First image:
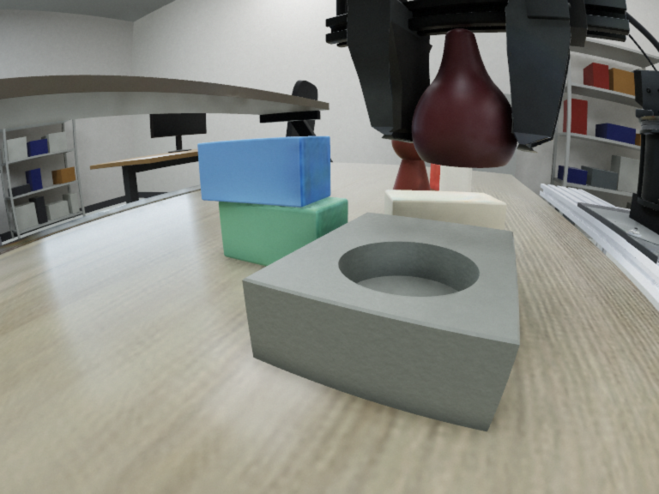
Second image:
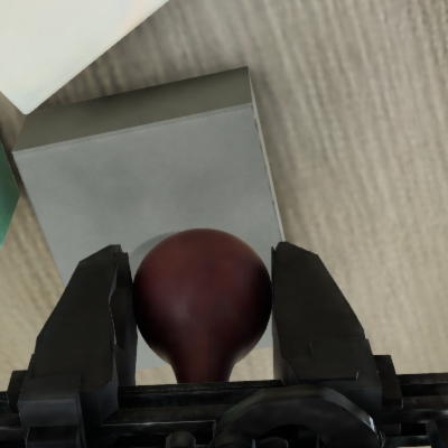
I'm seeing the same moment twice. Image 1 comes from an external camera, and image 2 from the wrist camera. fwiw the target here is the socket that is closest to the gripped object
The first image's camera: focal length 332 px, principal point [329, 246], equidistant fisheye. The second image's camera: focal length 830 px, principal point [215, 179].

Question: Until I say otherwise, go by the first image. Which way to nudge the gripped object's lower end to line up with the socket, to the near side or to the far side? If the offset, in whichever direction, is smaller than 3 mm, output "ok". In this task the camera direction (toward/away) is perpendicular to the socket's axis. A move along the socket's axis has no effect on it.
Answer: Near side
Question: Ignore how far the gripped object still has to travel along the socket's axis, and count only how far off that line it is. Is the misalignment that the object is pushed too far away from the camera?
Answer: Yes
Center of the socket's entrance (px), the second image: [185, 287]
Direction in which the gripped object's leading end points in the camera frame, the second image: [-0.02, -0.59, 0.81]
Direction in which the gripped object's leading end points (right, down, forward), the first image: [0.09, 0.91, 0.41]
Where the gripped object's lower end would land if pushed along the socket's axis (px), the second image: [201, 211]
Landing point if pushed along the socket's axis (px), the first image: [457, 243]
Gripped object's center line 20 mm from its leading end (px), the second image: [202, 332]
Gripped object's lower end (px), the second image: [202, 271]
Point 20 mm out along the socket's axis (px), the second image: [184, 332]
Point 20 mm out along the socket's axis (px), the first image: [413, 190]
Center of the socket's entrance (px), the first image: [409, 263]
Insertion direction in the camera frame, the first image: [0.01, 0.94, 0.33]
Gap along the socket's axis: 28 mm
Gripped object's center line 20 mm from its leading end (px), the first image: [463, 95]
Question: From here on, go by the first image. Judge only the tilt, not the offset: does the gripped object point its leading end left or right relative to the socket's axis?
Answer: Right
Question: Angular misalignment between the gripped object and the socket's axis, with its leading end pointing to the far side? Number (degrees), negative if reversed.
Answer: +6
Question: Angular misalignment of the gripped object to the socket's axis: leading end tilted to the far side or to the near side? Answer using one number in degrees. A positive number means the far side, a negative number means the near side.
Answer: +6
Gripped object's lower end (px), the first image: [464, 159]
